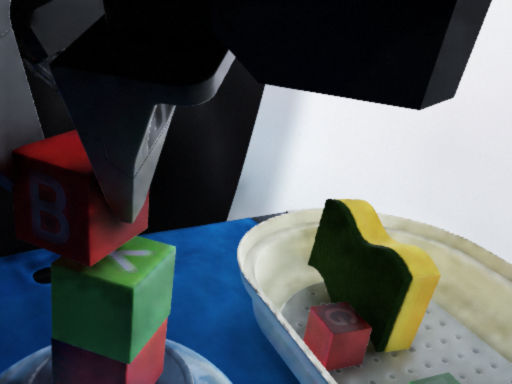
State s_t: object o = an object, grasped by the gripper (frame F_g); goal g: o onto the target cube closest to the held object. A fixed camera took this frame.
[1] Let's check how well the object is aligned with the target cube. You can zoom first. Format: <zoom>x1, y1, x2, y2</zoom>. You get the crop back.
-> <zoom>0, 70, 260, 330</zoom>
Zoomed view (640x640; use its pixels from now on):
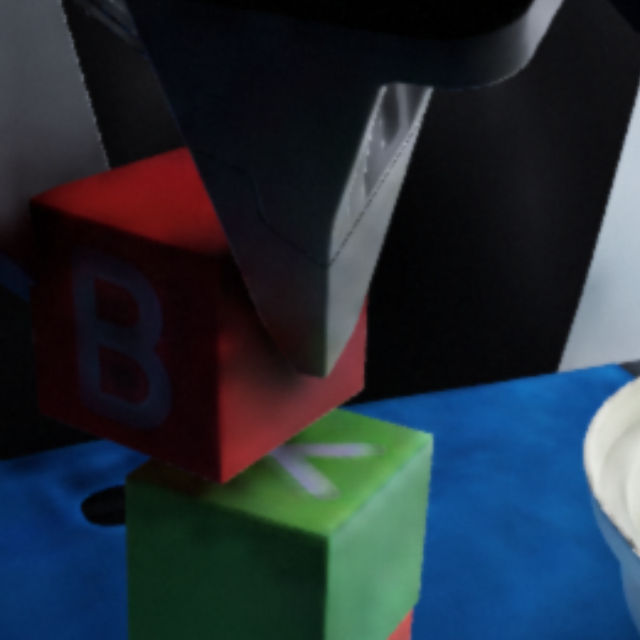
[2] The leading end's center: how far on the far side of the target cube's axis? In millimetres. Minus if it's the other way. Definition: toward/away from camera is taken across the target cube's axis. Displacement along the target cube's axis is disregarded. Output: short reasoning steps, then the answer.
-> Leading end at [209, 402], target cube at [289, 452]
Gap along the axis ≈ 4.7 mm
Pushed straight on, it lands at [208, 432]
Its miss has a component of 20.7 px away from the camera
Scale that way ≈ 3.7 px/mm
Offset = 20.7 / 3.7 = 5.6 mm
=> +5.6
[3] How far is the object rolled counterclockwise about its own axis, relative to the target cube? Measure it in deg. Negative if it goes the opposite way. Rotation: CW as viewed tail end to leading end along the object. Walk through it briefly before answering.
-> Across its leading end, its midline runs from [124, 370] to [299, 435]
Matched to the target cube, that would run from [114, 375] to [307, 429]
So it's rolled about 7° clockwise
=> -7
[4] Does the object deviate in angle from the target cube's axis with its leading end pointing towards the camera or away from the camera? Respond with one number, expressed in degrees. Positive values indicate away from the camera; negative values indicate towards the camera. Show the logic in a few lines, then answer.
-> If it were straight, the object would be seen about 62° from end-on
It's seen about 60° from end-on
Its tail end leans 62 - 60 = 2° towards the camera, so its leading end points away from the camera
=> +2
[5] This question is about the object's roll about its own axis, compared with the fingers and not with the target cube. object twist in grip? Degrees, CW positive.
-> +12°
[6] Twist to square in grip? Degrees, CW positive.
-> -12°
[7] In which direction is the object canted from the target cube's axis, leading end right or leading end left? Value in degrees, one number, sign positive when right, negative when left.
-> +1
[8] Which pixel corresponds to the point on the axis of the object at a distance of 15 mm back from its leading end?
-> [207, 301]
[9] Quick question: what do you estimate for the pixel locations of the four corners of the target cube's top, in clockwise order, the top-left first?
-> [121, 474], [254, 383], [436, 432], [332, 537]
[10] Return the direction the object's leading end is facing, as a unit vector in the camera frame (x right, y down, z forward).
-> [-0.13, 0.90, 0.41]
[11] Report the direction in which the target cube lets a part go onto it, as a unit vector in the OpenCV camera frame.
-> [-0.14, 0.92, 0.37]
